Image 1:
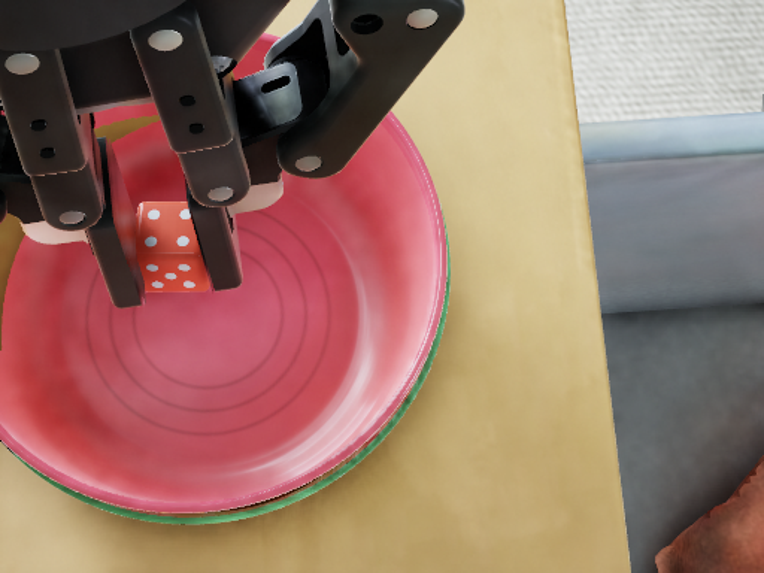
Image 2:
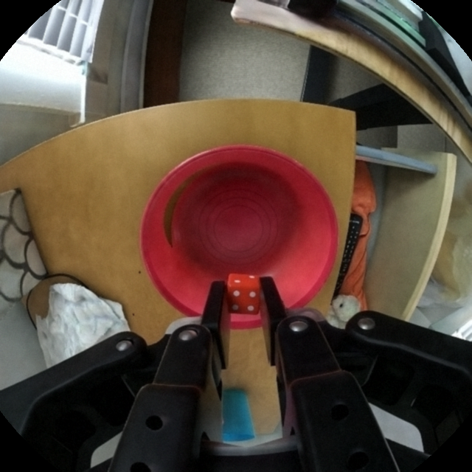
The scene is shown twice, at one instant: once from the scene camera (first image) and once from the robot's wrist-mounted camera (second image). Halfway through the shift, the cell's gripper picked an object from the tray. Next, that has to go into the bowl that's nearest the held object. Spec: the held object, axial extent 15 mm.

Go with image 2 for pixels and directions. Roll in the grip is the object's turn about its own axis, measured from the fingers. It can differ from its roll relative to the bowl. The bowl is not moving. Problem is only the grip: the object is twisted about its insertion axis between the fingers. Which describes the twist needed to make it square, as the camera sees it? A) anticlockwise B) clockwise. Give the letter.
A

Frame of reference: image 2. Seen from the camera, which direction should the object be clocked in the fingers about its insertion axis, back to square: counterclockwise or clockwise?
counterclockwise

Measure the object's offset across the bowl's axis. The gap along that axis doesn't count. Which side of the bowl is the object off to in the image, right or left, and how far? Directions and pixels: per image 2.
Left, 1.3 mm

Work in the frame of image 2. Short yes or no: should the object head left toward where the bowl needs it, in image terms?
No

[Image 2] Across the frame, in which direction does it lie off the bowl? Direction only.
left

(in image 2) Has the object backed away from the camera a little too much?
Yes

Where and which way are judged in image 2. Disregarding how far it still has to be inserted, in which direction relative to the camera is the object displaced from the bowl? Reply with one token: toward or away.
away

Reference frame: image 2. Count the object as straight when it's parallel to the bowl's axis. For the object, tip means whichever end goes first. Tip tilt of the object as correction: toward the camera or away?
As correction, the tip should be tilted 13.4° toward the camera.
